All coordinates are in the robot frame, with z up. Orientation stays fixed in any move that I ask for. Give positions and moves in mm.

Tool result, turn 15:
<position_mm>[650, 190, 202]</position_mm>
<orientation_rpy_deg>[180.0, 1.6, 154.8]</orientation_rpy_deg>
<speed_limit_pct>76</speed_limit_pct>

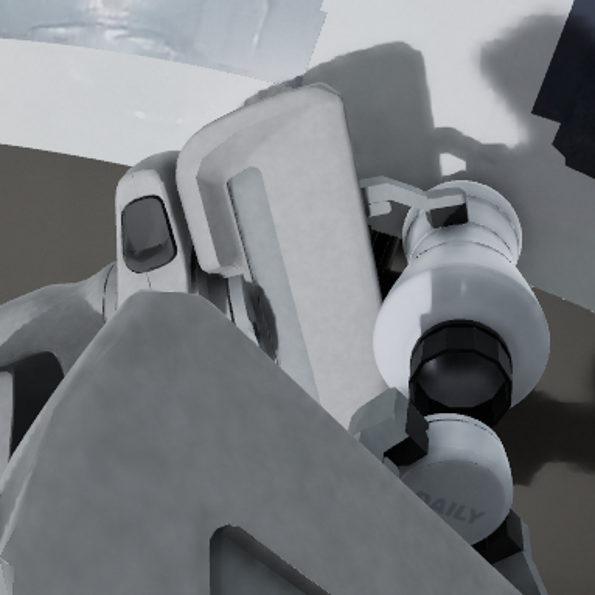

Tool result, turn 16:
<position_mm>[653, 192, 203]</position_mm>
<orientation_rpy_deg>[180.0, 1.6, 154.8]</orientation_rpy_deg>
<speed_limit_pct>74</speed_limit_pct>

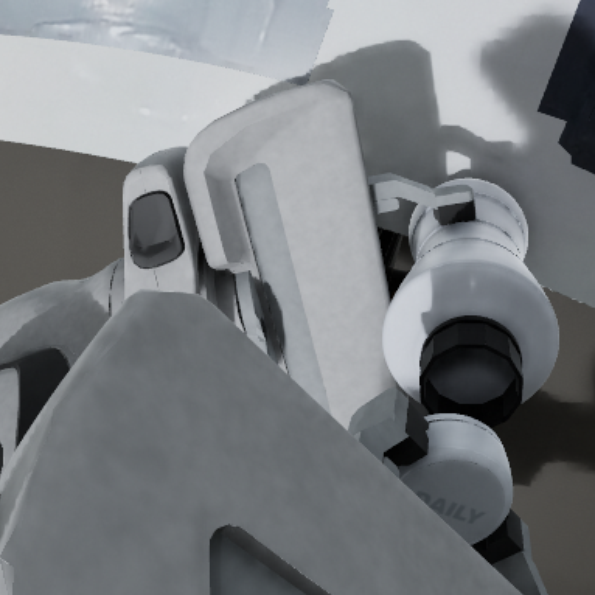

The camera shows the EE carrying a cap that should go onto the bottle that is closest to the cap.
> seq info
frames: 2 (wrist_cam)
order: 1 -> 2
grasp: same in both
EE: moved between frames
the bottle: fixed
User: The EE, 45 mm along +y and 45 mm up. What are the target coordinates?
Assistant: [653, 237, 248]
